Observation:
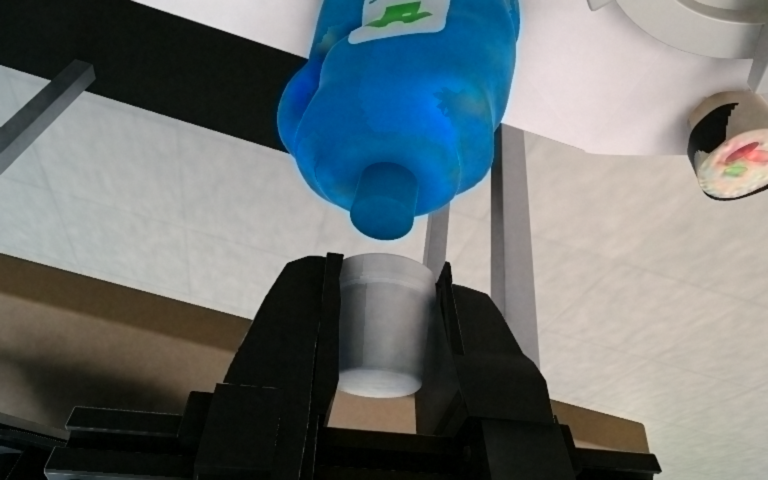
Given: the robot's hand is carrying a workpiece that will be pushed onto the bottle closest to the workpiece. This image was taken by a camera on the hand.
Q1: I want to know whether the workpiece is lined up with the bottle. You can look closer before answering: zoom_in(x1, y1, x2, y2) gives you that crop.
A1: zoom_in(230, 150, 500, 420)
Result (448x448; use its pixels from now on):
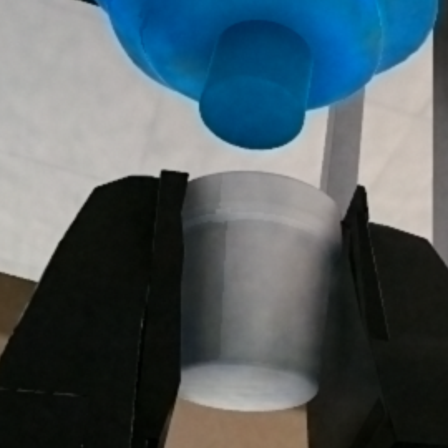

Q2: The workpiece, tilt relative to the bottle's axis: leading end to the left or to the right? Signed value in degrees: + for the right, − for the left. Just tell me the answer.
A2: -5.9

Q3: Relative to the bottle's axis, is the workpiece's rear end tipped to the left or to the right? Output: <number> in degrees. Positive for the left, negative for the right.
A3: -5.9

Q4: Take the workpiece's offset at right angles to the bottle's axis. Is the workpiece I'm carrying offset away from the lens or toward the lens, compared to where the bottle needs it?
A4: It's offset away from the lens.

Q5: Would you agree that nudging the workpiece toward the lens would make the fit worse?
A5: No

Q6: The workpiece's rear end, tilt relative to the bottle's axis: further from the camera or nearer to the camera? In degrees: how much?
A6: further, 5.9°

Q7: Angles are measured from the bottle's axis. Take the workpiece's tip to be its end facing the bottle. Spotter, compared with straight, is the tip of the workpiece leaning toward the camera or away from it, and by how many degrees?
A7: Toward the camera, 5.9°

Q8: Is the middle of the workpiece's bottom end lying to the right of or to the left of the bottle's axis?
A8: right

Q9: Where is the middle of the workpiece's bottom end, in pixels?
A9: (252, 217)

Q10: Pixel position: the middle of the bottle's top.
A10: (250, 116)

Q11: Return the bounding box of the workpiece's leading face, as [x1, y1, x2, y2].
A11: [162, 168, 343, 257]

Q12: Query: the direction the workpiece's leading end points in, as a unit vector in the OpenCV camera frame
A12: [0.05, -0.83, 0.56]

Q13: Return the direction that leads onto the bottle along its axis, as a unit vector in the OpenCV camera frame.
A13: [0.14, -0.75, 0.65]

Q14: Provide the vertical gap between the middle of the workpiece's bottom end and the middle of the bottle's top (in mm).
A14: 13 mm

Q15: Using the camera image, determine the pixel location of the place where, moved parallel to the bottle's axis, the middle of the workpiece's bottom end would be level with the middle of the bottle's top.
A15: (265, 144)

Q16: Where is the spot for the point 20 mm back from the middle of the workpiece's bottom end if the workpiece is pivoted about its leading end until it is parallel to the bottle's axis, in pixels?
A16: (228, 349)
